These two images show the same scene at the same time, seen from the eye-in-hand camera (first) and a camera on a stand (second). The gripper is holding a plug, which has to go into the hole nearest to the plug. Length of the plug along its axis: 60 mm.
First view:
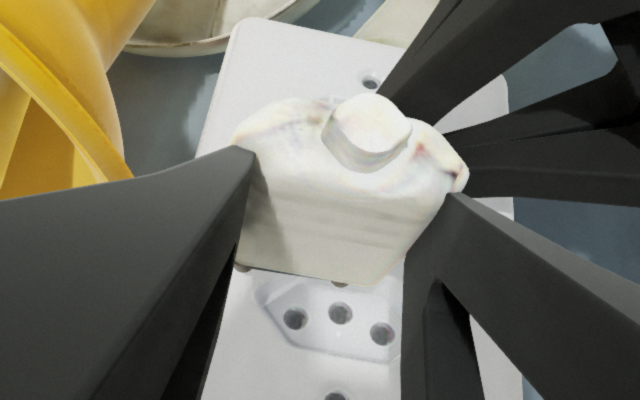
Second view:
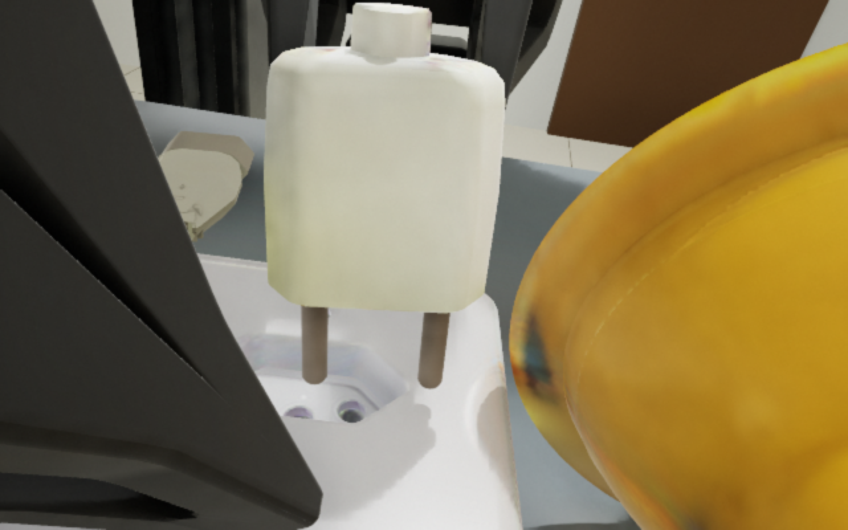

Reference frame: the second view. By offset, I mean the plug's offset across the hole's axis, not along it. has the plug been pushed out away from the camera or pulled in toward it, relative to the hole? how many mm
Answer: pulled in toward the camera, 5.3 mm
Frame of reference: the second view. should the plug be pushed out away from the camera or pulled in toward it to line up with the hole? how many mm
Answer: pushed out away from the camera, 5.3 mm
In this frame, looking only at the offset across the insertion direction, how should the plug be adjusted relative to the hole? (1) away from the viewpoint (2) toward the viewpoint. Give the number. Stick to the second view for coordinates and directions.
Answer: 1
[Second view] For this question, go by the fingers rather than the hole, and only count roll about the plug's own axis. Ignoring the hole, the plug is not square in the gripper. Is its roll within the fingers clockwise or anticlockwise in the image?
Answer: Anticlockwise
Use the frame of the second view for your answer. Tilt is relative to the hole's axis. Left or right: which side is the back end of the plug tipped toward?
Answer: Left
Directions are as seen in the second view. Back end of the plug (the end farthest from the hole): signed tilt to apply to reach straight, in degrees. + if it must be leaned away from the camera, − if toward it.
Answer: -8°
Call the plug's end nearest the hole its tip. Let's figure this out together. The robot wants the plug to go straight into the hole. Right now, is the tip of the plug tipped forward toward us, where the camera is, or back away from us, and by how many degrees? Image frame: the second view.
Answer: Forward toward us, 8 degrees.
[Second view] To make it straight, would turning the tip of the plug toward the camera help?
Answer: No
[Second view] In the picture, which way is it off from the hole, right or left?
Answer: right
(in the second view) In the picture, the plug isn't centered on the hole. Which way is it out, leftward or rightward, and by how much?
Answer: Rightward, 12.2 mm
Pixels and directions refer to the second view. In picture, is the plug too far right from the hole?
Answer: Yes
